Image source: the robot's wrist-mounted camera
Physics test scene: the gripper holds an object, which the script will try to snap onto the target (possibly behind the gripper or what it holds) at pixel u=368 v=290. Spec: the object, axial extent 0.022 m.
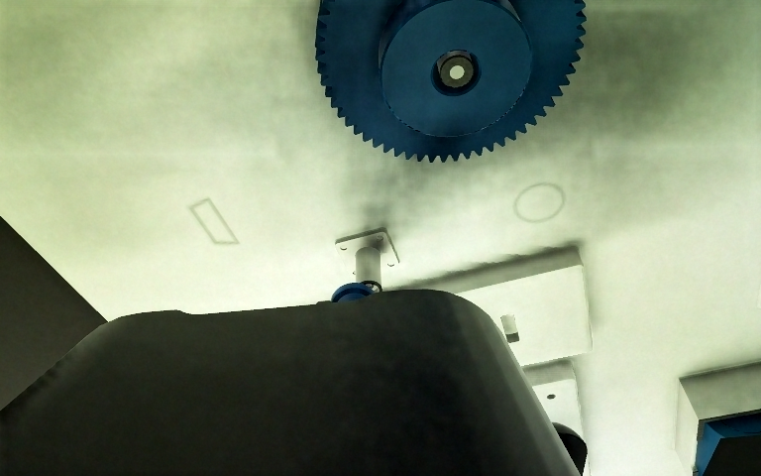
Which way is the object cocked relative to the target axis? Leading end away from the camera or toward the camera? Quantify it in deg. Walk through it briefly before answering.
If it were straight, the object would be seen about 49° from end-on
It's seen about 29° from end-on
Its tail end leans 49 - 29 = 20° toward the camera, so its leading end points away from the camera
Answer: Away, 20 degrees
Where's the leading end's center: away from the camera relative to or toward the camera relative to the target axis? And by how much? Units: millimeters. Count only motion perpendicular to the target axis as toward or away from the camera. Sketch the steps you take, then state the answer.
Leading end at [354, 303], target at [368, 290]
Gap along the axis ≈ 4.9 mm
Pushed straight on, it lands at [354, 291]
Its miss has a component of 0.3 px away from the camera
Scale that way ≈ 2.18 px/mm
Offset = 0.3 / 2.18 = 0.1 mm
Answer: Away, 0.1 mm
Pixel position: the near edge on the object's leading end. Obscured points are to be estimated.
[354, 281]
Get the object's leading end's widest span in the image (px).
49 px
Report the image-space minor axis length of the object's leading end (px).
42 px
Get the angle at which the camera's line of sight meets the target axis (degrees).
48 degrees
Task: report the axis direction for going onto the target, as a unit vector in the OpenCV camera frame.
[-0.03, -0.67, 0.74]
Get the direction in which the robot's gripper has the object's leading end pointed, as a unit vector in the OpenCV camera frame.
[-0.03, -0.38, 0.92]
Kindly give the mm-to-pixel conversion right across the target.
3.2
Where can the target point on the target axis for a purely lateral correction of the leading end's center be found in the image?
[368, 302]
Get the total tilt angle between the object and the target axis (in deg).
20 degrees
